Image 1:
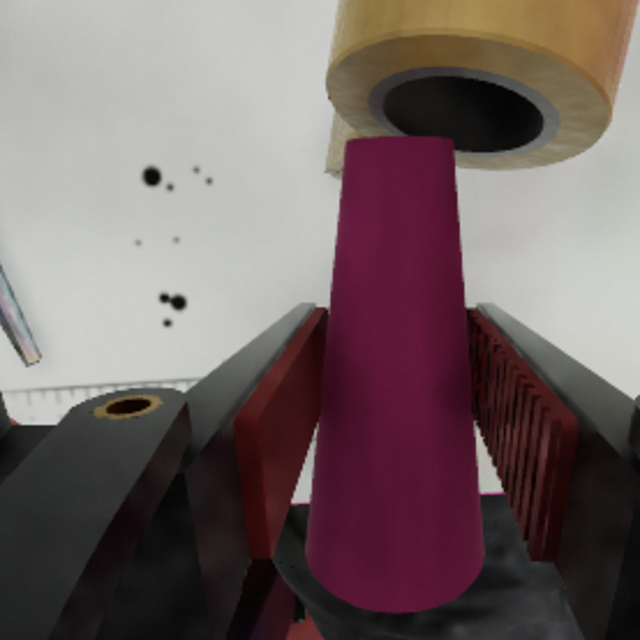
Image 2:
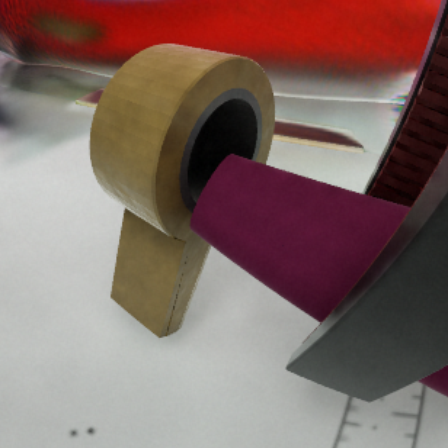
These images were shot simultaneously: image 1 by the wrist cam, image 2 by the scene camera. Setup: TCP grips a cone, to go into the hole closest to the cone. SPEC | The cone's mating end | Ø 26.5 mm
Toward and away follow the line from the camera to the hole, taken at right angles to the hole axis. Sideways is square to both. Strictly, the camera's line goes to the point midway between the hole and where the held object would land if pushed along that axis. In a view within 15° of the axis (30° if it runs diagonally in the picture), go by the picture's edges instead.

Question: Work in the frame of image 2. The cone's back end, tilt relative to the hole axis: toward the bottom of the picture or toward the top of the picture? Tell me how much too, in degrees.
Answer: Down, 4 degrees

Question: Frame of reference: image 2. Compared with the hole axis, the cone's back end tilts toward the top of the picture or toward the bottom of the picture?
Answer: Down

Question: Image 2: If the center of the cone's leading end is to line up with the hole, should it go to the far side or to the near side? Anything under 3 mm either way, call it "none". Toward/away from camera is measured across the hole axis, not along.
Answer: Far side

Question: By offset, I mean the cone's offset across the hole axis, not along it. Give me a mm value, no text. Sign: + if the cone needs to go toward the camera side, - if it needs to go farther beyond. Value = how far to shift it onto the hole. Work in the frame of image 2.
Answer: -5.5

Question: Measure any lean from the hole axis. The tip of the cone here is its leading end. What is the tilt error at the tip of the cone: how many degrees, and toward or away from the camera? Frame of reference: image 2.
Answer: 18° toward the camera
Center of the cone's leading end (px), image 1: (398, 141)
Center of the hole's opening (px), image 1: (461, 120)
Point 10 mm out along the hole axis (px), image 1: (450, 174)
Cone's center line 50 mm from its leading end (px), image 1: (397, 373)
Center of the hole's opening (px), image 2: (226, 154)
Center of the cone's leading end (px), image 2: (213, 192)
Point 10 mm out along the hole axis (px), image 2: (257, 166)
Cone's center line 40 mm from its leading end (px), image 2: (359, 264)
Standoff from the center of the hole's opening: 4.3 mm
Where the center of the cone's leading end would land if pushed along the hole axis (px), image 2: (200, 186)
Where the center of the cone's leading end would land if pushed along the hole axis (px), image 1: (403, 118)

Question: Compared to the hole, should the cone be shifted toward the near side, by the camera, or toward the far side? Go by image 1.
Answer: Toward the near side, 3.7 mm.

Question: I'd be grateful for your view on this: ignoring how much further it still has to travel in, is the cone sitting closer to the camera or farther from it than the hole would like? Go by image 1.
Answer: farther
